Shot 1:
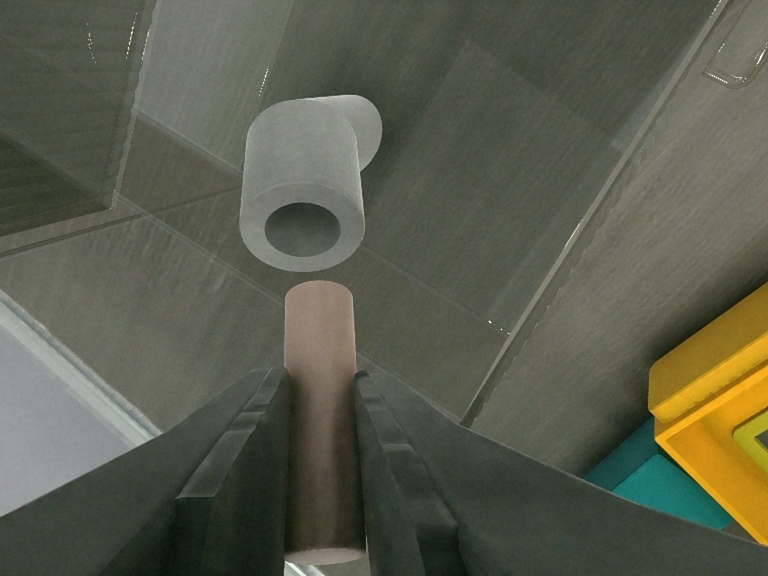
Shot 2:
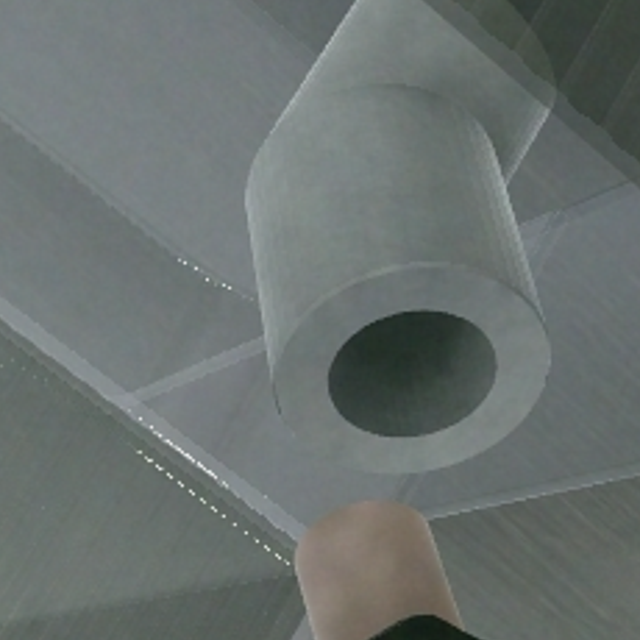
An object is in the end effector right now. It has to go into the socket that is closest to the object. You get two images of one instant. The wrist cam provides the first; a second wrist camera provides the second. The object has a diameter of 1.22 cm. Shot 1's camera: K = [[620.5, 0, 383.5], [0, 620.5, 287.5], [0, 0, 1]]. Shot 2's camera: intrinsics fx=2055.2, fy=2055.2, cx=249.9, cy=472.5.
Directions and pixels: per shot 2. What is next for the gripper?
Tilt the object's rear end 6 deg left and 3 deg to the near side, pivoting on its leading end. Move the object 7.7 mm right and 7.6 mm to the far side. Then slide it straight in.
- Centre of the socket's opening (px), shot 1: (302, 230)
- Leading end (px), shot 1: (319, 299)
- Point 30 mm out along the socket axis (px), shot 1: (303, 339)
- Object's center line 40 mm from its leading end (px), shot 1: (323, 527)
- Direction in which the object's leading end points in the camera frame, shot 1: [-0.07, -0.83, 0.56]
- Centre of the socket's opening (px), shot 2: (412, 375)
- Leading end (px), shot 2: (362, 548)
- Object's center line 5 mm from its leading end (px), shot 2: (375, 591)
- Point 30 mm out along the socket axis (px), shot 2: (461, 599)
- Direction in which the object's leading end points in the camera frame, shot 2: [-0.19, -0.72, 0.67]
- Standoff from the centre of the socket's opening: 28.6 mm
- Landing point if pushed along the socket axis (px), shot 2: (324, 334)
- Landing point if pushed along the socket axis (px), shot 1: (316, 195)

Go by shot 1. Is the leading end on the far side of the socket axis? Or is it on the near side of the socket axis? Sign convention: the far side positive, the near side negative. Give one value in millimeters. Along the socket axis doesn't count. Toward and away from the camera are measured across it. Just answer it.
-10.4

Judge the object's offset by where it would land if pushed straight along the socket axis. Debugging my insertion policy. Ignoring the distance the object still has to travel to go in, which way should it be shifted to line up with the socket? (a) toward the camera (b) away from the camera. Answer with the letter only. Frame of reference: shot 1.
b
